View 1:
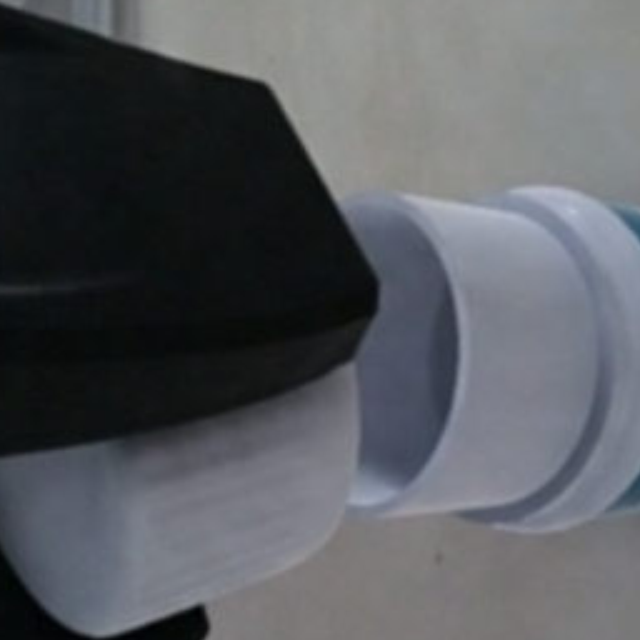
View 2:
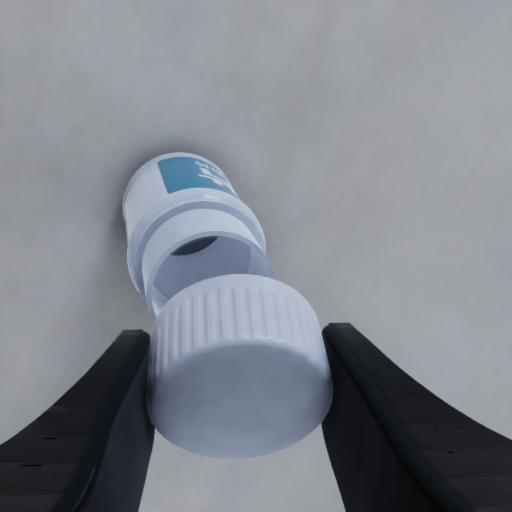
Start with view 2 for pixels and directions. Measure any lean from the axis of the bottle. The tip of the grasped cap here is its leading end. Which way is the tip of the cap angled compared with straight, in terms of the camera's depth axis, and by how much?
Toward the camera, 11.0°
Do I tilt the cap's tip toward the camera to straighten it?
No.
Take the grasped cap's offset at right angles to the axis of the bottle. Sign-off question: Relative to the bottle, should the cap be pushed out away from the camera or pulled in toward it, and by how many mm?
In toward the camera, 4 mm
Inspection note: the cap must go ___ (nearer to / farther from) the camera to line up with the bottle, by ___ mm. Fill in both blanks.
Nearer to, 4 mm
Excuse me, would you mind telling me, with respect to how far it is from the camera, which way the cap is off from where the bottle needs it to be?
Too far from the camera
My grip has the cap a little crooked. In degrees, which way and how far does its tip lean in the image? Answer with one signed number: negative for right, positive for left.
-11.8°
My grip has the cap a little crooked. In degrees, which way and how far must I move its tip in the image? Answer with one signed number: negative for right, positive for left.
11.8°
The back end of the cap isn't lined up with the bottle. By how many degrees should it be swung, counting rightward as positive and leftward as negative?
+11.8°
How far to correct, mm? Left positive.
1 mm
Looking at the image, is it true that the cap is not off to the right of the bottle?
No
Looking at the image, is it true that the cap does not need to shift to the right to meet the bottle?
Yes
